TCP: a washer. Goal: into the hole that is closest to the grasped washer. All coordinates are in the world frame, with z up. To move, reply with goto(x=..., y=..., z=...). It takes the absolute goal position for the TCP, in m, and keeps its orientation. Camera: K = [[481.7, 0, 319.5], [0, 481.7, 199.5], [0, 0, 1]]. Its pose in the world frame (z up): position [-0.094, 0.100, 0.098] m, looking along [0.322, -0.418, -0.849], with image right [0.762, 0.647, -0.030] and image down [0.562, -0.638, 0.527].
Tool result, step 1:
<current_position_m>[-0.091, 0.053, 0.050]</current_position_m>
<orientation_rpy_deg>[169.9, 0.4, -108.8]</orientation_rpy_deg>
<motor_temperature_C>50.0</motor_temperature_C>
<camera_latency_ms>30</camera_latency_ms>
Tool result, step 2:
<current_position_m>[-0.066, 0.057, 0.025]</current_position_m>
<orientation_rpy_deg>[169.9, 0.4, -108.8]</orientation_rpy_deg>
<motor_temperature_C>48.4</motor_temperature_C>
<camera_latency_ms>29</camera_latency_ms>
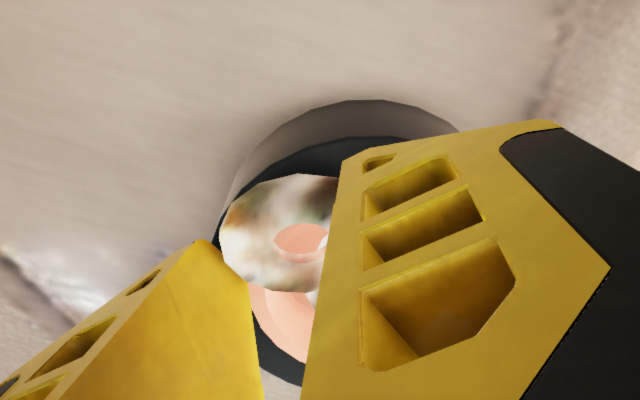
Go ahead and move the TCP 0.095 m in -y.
goto(x=-0.066, y=-0.038, z=0.025)
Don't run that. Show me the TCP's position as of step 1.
[-0.091, 0.053, 0.050]
